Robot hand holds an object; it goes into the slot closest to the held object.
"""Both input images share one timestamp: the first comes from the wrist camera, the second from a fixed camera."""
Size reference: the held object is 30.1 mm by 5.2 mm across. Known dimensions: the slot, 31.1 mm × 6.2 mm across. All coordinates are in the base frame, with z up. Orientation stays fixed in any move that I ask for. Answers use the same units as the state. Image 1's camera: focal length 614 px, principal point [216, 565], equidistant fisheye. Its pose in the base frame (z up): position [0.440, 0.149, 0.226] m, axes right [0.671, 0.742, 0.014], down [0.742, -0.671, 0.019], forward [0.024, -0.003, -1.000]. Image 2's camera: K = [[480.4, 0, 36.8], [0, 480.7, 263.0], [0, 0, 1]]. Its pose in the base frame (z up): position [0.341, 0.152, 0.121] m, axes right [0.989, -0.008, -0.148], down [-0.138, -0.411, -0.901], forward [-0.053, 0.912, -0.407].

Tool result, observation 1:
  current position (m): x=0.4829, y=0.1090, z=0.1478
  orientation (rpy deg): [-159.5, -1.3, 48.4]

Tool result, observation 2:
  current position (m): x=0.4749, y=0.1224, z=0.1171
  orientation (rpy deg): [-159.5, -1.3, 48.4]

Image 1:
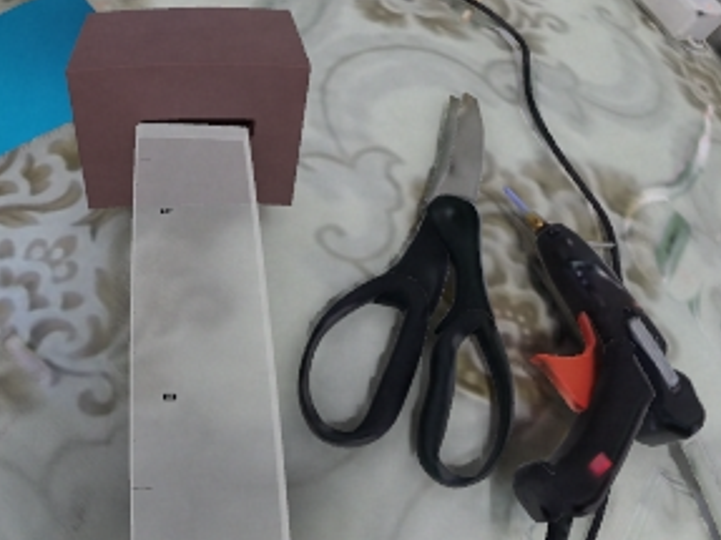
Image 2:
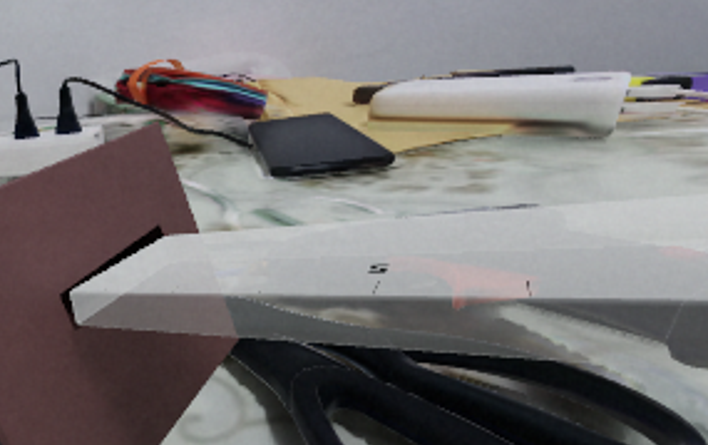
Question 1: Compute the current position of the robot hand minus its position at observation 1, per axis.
x=-0.0080, y=0.0134, z=-0.0307
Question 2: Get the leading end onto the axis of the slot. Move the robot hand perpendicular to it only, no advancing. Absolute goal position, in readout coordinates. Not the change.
x=0.4761, y=0.1238, z=0.1172
